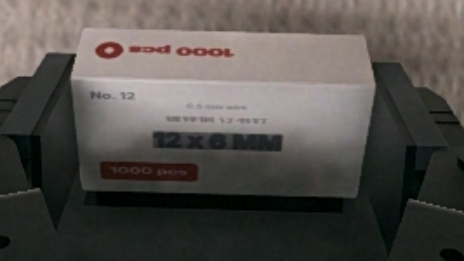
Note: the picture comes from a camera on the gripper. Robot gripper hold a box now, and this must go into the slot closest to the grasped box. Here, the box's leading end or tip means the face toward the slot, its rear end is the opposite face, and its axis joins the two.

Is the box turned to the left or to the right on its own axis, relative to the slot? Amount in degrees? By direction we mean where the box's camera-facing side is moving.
0°
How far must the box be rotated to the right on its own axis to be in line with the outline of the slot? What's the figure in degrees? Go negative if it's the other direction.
0
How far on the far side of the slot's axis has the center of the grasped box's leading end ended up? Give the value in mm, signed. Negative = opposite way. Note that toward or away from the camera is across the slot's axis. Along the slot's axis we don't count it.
-3.5
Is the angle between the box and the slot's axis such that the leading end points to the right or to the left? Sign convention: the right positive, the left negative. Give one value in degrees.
0
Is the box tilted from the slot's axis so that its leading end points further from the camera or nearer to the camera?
Further
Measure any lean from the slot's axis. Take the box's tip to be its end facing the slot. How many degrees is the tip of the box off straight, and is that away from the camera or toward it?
16°, away from the camera
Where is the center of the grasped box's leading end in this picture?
(219, 166)
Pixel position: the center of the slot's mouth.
(220, 186)
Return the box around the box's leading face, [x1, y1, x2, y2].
[81, 136, 357, 199]
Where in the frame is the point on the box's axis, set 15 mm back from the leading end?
(221, 113)
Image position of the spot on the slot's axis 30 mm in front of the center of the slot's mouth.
(223, 58)
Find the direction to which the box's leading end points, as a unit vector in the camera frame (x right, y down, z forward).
[-0.02, 0.85, 0.53]
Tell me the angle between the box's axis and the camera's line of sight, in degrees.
42
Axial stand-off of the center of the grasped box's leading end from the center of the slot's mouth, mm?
7.2 mm
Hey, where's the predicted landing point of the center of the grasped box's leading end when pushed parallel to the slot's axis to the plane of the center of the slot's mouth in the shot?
(218, 196)
